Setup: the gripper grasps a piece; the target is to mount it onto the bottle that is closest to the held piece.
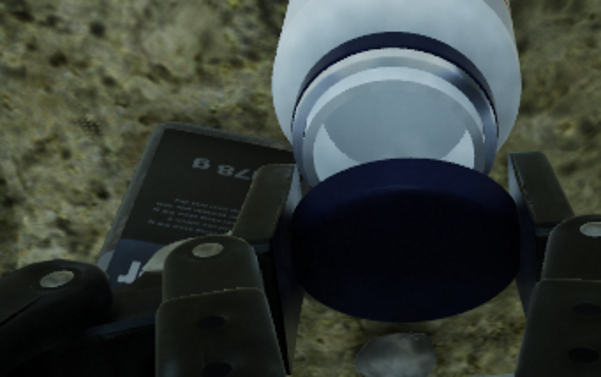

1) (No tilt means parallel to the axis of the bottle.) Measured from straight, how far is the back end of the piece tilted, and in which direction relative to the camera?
14°, away from the camera
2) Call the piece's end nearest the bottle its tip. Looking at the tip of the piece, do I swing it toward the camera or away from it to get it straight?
Away
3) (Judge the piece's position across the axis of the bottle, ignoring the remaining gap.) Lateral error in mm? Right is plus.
2 mm
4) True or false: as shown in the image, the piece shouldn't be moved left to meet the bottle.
False
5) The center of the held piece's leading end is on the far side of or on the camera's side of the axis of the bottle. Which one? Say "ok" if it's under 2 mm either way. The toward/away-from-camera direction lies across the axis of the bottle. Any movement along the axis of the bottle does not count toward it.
far side
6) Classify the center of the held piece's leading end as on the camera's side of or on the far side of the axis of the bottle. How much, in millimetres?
3 mm to the far side
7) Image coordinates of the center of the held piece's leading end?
(405, 231)
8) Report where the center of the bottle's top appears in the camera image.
(393, 158)
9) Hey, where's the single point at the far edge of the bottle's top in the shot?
(392, 229)
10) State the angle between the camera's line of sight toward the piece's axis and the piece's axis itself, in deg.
54
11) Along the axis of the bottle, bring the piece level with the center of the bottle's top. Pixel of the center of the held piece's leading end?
(406, 171)
